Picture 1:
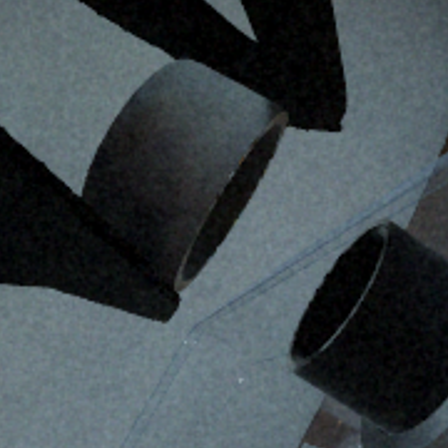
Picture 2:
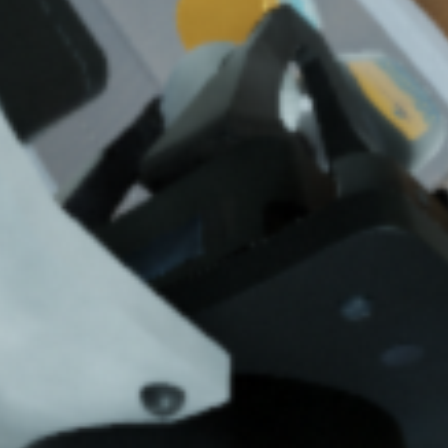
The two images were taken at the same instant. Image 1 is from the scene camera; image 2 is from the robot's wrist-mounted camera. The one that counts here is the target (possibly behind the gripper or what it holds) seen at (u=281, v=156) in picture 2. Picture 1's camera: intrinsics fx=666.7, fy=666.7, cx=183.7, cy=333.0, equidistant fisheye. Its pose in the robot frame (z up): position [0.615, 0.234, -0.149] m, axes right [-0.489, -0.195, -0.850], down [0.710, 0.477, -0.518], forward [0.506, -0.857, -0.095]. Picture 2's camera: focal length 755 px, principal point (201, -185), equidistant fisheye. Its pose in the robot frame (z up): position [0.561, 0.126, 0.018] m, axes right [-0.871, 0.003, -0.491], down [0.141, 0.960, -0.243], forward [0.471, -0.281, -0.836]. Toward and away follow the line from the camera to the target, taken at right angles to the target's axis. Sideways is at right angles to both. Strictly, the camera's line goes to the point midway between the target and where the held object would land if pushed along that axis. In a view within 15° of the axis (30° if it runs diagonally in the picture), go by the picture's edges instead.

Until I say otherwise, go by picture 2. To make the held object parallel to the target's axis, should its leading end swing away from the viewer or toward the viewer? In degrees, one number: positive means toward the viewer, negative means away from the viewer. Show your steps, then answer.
Leading end at (246, 107)
10 mm back along its center line: (225, 103)
If it were straight, that would be at (227, 111)
The difference has a component of 0.6 px away from the viewer
At about 3.71 px/mm, that's 0.6 / 3.71 = 0.2 mm
Its tail end leans asin(0.2 / 10) = 1° that way, so its leading end points toward the viewer
Final answer: -1
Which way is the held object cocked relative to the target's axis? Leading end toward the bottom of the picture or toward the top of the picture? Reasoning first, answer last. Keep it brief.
Leading end at (246, 107)
10 mm back along its center line: (225, 103)
If it were straight, that would be at (227, 111)
The difference has a component of 7.9 px toward the top of the picture
At about 4.1 px/mm, that's 7.9 / 4.1 = 1.9 mm
Its tail end leans asin(1.9 / 10) = 11° that way, so its leading end points toward the bottom of the picture
Final answer: down
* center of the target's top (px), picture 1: (337, 294)
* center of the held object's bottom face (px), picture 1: (233, 203)
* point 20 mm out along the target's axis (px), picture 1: (197, 204)
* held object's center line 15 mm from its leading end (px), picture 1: (144, 150)
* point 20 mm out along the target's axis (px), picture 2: (248, 168)
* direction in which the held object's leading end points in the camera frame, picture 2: [0.55, 0.40, 0.74]
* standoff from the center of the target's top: 15.7 mm
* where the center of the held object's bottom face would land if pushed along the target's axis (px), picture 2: (272, 101)
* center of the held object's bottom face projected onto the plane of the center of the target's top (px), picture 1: (325, 263)
